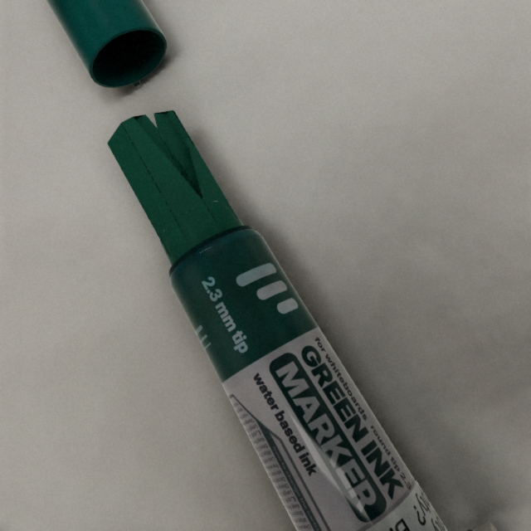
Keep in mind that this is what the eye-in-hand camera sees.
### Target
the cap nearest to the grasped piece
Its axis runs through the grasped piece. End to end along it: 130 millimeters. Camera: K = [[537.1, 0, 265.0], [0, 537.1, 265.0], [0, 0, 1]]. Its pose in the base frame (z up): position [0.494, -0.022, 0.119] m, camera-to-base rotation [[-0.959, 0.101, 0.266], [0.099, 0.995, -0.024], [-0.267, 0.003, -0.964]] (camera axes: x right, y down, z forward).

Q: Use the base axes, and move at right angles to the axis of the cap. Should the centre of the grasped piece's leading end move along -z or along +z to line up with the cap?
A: -z
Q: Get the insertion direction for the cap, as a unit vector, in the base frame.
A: [0.44, -0.90, 0.00]
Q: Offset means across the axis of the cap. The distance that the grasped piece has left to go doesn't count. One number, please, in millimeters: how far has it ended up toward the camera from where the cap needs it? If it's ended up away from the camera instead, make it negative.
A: +3 mm
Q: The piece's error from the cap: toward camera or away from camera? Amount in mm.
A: Toward camera, 3 mm.
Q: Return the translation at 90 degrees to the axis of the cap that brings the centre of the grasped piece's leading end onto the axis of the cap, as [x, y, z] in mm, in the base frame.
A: [-3.7, -1.8, -4.3]
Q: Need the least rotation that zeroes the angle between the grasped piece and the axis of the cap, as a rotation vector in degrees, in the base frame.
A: [-3, -1, 0]
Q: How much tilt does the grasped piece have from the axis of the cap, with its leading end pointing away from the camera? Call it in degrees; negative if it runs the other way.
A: +3
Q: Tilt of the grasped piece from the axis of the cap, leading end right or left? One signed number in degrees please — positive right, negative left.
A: +1
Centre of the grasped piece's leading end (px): [143, 133]
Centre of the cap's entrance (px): [128, 59]
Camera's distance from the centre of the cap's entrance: 12.6 cm
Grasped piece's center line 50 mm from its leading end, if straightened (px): [271, 348]
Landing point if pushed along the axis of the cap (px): [103, 64]
